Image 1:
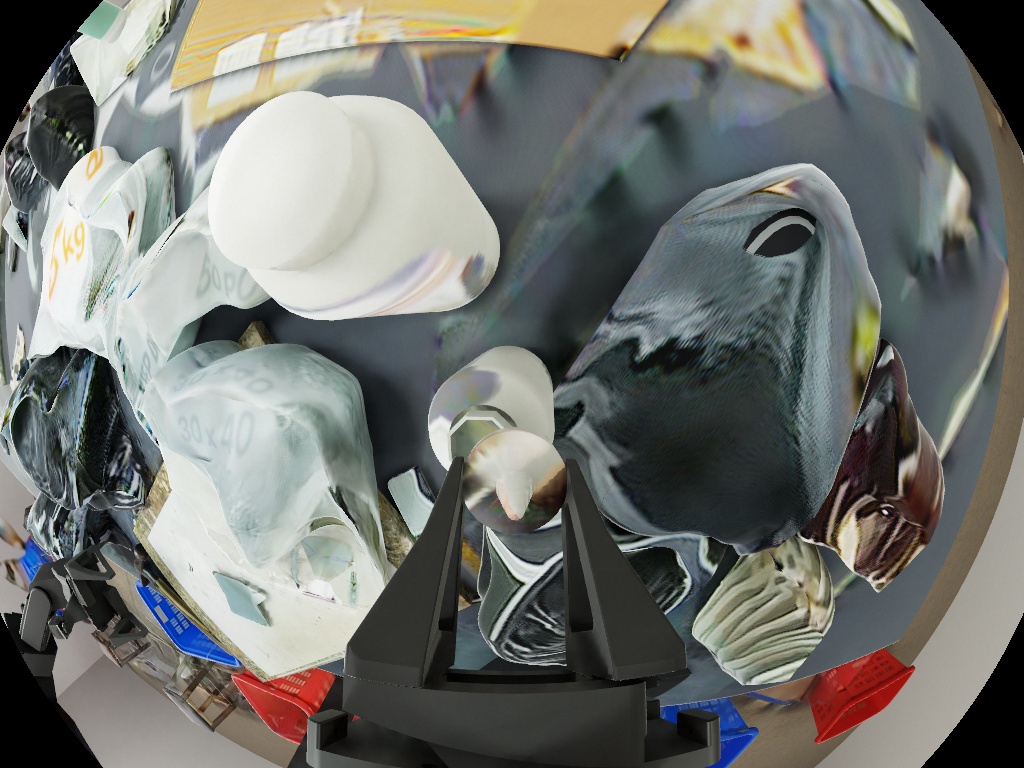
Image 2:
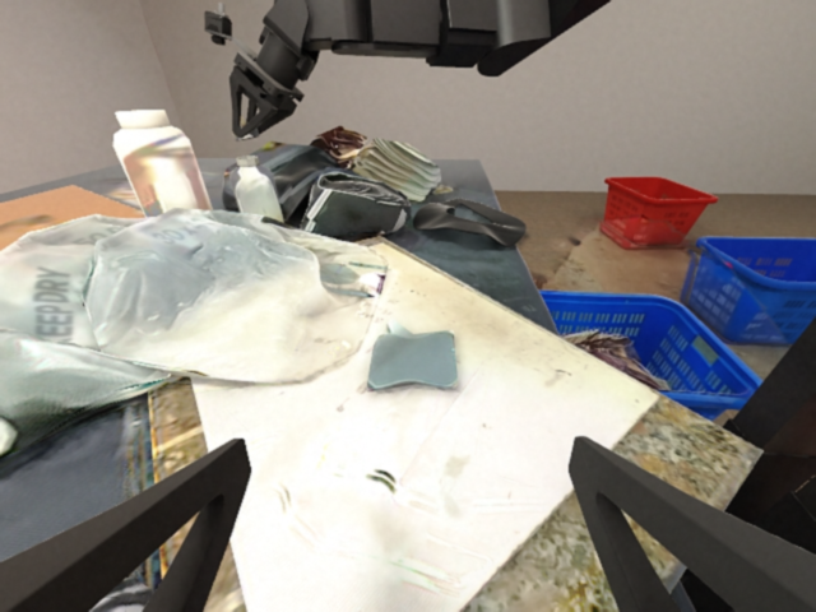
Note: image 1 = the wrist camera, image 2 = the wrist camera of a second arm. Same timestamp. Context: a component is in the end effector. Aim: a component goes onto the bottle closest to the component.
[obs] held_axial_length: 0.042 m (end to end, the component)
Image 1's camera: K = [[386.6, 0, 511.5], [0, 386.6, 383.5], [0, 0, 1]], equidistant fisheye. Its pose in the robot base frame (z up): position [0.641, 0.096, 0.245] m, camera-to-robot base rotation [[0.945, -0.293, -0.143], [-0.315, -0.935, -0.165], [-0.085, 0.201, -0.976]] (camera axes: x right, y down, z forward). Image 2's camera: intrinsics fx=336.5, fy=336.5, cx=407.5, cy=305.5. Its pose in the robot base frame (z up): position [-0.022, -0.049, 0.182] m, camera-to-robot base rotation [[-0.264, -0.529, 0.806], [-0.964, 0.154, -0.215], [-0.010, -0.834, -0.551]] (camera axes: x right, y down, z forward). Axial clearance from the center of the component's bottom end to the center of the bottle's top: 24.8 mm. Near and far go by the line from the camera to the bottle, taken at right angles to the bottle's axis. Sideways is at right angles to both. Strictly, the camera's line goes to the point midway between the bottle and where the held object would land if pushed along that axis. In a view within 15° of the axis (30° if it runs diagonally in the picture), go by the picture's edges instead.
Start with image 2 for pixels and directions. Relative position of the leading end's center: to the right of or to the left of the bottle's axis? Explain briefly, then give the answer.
Leading end at (247,138), bottle at (246,157)
Gap along the axis ≈ 24.8 mm
Pushed straight on, it lands at (251,155)
Its miss has a component of 5.5 px to the right
Scale that way ≈ 0.67 px/mm
Offset = 5.5 / 0.67 = 8.2 mm
Answer: Right
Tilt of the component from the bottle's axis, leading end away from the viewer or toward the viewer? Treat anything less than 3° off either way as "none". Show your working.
If it were straight, the component would be seen about 84° from end-on
It's seen about 93° from end-on
Its rear end leans 93 - 84 = 9° away from the viewer, so its leading end points toward the viewer
Answer: Toward
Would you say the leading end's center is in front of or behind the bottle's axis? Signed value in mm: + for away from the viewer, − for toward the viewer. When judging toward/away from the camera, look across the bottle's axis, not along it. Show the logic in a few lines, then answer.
Image 2: leading end at (247,138), bottle at (246,157)
Image 1: leading end at (514,475), bottle at (480,448)
Let g be the gap along the axis, d the offset away from image 2's camera, and s the offset to the right in image 2
s ≈ 8.1 mm
In image 2 it looks 26.7 mm out along the axis: 0.99 g + 0.15 d = 26.7
In image 1 it looks 4.0 mm out along the axis: 0.4 g - 0.71 d + 0.58 s = 4.0
Solving: g = 24.7 mm, d = 14.9 mm
Answer: 14.9
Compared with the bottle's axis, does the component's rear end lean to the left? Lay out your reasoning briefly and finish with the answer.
Leading end at (247,138)
20 mm back along its center line: (242,124)
If it were straight, that would be at (244,124)
The difference has a component of 1.7 px to the left
At about 0.7 px/mm, that's 1.7 / 0.7 = 2.4 mm
Its rear end leans asin(2.4 / 20) = 7° that way, so its leading end points to the right
Answer: Yes
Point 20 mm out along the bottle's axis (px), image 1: (472,467)
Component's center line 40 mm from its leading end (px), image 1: (515,511)
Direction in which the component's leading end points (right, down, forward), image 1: [0.00, -0.02, 1.00]
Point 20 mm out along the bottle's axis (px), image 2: (243,143)
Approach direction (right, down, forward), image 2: [0.01, 0.83, 0.55]
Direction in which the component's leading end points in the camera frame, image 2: [0.19, 0.87, 0.46]
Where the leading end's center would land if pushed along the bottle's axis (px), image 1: (518,451)
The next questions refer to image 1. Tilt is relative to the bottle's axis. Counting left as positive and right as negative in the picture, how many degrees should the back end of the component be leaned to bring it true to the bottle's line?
2°
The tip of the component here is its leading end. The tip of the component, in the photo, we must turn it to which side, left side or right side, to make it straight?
right
